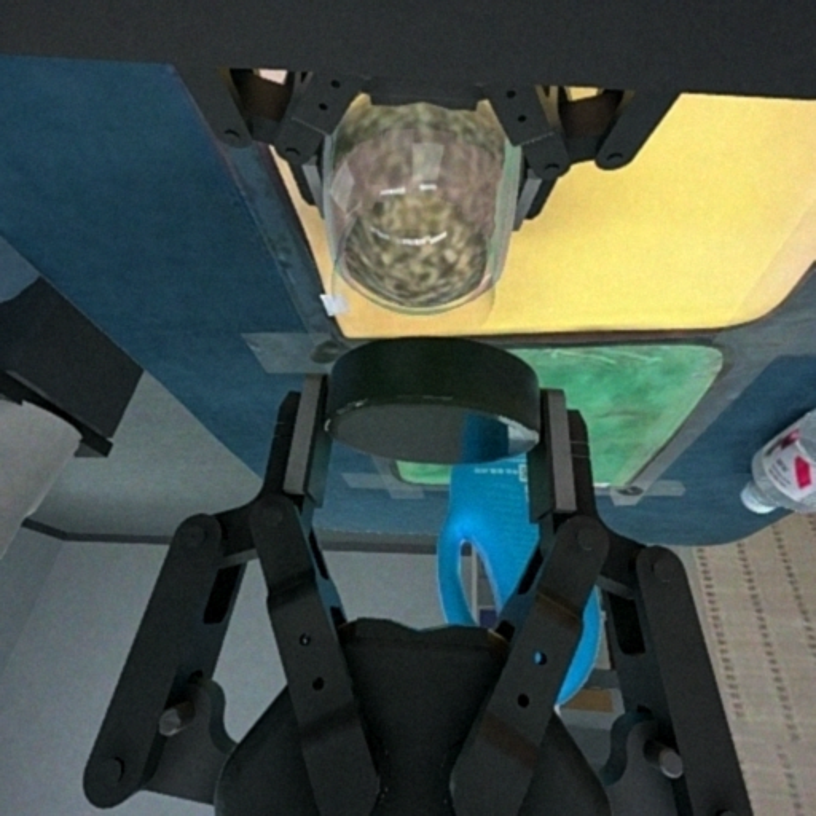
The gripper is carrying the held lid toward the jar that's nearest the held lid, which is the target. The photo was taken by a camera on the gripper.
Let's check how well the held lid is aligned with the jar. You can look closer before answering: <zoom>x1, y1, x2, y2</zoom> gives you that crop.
<zoom>300, 210, 580, 490</zoom>
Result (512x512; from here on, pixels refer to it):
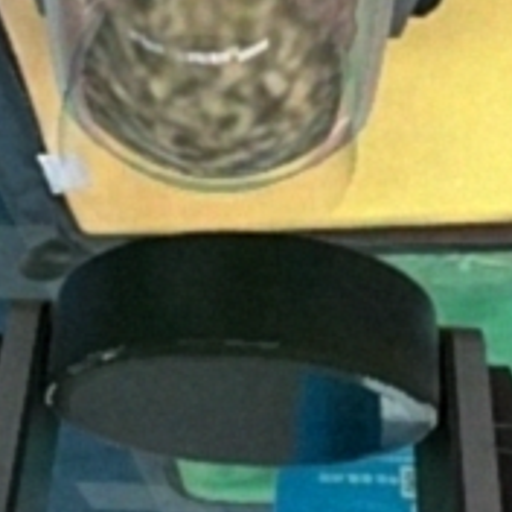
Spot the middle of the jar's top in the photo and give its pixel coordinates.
x=208, y=124
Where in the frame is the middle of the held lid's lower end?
x=243, y=322
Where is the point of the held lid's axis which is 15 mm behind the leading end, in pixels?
x=239, y=404
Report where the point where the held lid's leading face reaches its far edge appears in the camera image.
x=234, y=383
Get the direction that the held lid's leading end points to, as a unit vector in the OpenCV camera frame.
[0.07, -0.93, 0.35]
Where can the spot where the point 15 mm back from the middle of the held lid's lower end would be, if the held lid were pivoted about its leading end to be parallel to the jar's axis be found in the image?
x=239, y=397
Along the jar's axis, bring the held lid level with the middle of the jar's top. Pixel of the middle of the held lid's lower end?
x=254, y=124
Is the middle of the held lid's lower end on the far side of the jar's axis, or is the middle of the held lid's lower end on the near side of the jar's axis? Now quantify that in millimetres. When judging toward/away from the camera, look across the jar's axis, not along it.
Near side, 0.7 mm
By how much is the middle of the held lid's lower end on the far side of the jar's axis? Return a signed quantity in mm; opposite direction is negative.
-0.7
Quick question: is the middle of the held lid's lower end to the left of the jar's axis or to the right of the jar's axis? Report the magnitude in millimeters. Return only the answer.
Right, 9.3 mm
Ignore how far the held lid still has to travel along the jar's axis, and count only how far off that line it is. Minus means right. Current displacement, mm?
-9.3 mm
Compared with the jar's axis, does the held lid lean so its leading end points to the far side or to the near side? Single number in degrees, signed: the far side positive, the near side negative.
-11
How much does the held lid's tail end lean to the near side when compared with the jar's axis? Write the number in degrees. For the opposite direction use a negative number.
-11
